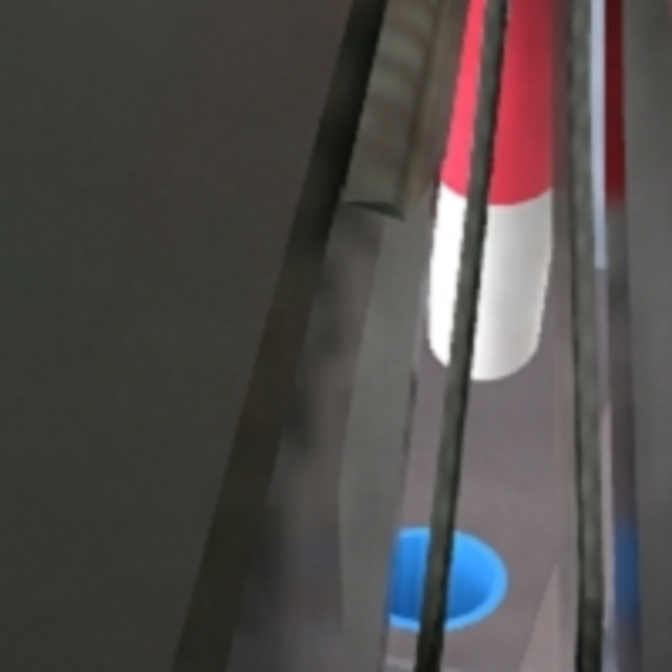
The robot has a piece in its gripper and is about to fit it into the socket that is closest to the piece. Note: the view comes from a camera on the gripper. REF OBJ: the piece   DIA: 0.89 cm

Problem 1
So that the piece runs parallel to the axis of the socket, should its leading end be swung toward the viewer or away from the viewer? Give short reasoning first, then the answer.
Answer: If it were straight, the piece would be seen about 58° from end-on
It's seen about 37° from end-on
Its back end leans 58 - 37 = 21° toward the viewer, so its leading end points away from the viewer
Final answer: Toward

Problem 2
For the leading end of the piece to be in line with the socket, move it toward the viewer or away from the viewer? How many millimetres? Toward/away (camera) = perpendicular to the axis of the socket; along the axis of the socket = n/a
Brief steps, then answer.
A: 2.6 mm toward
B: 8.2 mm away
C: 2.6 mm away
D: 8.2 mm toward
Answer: Leading end at [483, 342], socket at [428, 577]
Gap along the axis ≈ 19.1 mm
Pushed straight in, it lands at [463, 556]
Its miss has a component of 22.7 px away from the viewer
Scale that way ≈ 8.67 px/mm
Offset = 22.7 / 8.67 = 2.6 mm
Final answer: A

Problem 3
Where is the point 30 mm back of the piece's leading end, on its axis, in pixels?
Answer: [507, 46]

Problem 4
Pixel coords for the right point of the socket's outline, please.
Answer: [494, 581]

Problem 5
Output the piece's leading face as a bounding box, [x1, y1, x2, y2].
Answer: [428, 299, 537, 387]

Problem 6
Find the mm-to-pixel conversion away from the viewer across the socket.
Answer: 8.8

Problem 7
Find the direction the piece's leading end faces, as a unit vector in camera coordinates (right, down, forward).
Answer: [-0.11, 0.72, 0.68]

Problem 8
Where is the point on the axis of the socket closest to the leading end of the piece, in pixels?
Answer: [446, 359]
